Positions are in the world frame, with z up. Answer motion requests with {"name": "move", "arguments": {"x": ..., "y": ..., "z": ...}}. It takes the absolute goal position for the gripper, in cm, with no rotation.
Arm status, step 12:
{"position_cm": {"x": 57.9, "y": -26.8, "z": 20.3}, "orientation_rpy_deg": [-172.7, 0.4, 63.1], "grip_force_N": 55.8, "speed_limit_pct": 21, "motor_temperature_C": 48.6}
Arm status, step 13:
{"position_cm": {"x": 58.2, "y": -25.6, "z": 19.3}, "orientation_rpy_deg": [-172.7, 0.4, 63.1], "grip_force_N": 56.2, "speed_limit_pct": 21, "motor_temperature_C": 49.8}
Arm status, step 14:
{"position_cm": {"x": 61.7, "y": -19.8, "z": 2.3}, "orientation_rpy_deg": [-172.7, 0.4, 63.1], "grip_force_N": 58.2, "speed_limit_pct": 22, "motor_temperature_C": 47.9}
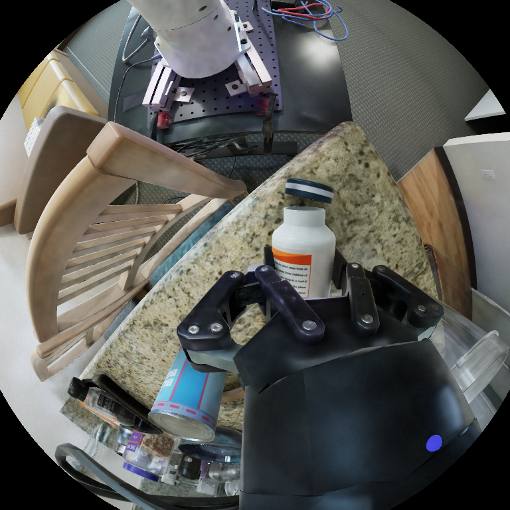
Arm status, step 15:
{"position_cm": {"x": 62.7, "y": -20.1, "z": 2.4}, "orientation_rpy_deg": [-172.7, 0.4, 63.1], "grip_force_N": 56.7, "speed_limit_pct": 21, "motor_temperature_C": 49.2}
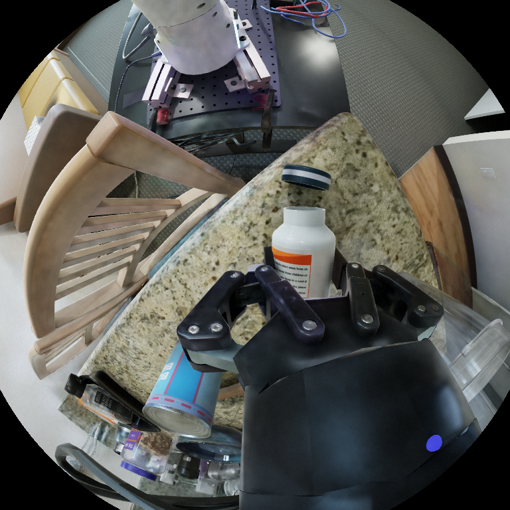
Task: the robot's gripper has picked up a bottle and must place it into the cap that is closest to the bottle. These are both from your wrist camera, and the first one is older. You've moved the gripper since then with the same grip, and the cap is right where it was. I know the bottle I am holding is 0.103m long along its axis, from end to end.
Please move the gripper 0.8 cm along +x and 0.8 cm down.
{"name": "move", "arguments": {"x": 63.5, "y": -20.1, "z": 1.6}}
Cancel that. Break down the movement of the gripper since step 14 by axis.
{"x": 1.0, "y": -0.3, "z": 0.1}
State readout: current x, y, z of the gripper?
{"x": 62.7, "y": -20.1, "z": 2.4}
